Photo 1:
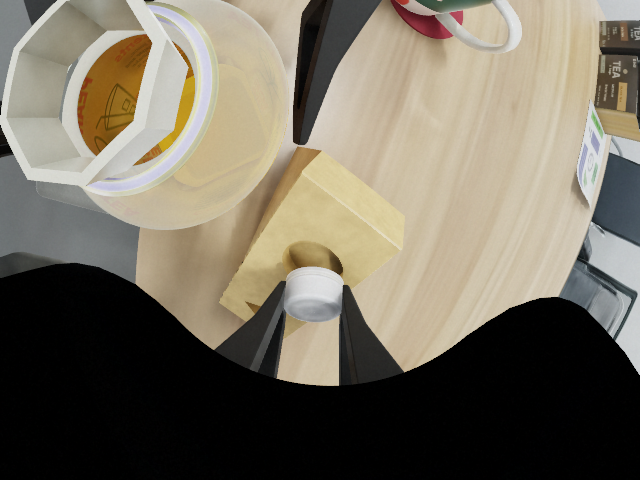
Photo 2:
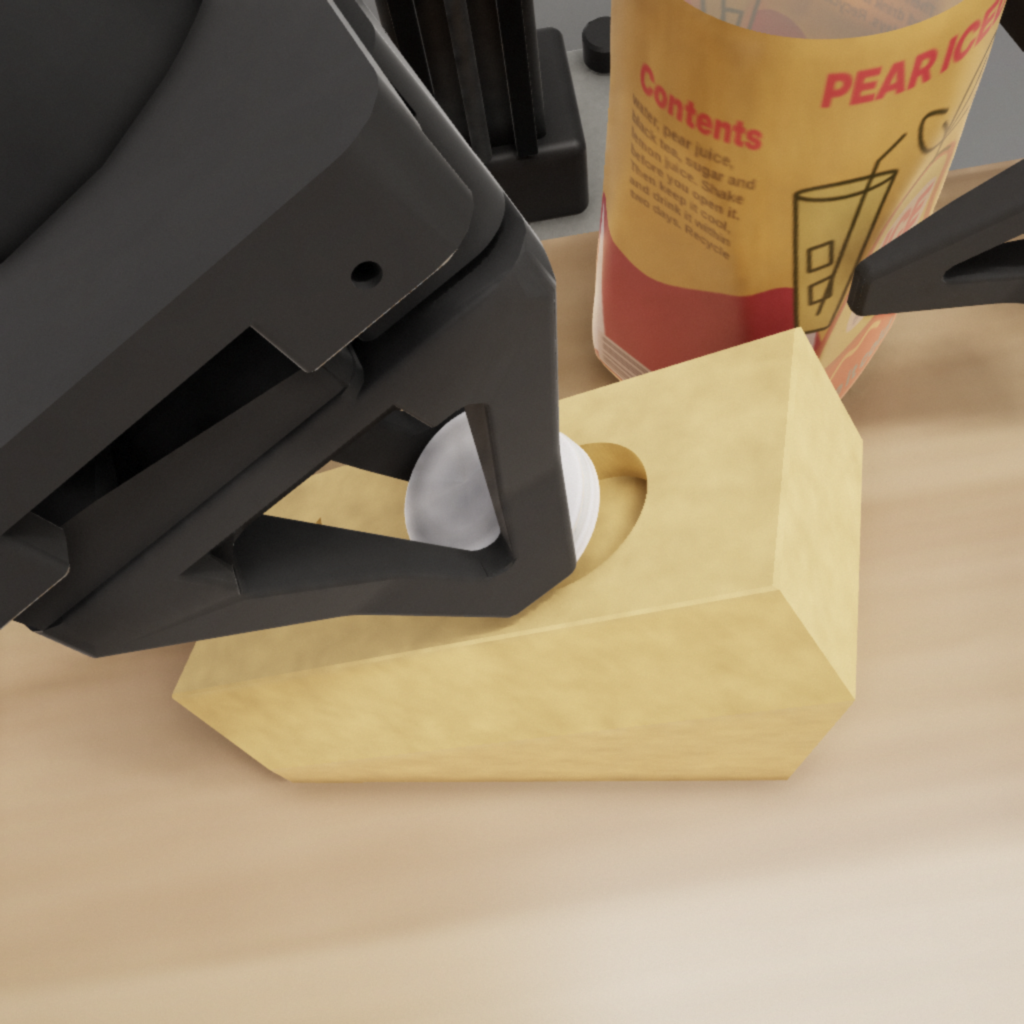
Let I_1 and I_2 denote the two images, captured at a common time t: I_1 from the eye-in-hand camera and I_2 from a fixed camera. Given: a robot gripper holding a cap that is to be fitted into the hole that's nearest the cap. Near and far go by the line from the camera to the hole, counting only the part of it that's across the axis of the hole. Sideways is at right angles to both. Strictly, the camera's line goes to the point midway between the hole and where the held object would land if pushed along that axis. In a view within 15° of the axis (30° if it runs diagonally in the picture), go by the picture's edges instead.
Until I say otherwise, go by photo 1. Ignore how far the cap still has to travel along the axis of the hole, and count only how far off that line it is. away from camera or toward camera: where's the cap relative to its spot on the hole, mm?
away from camera, 2.8 mm
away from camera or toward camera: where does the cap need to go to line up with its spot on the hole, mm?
toward camera, 2.8 mm
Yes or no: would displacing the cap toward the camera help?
Yes
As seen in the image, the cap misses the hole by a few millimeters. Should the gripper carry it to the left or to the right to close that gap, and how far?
To the left, 4.9 mm
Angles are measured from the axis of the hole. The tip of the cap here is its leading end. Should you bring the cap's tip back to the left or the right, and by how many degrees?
The right, 16°
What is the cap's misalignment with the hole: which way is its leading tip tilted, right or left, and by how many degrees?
Left, 16 degrees
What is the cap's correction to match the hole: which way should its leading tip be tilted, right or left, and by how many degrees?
Right, 16 degrees
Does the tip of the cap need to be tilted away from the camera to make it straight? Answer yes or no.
yes
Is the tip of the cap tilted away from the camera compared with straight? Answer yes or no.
no
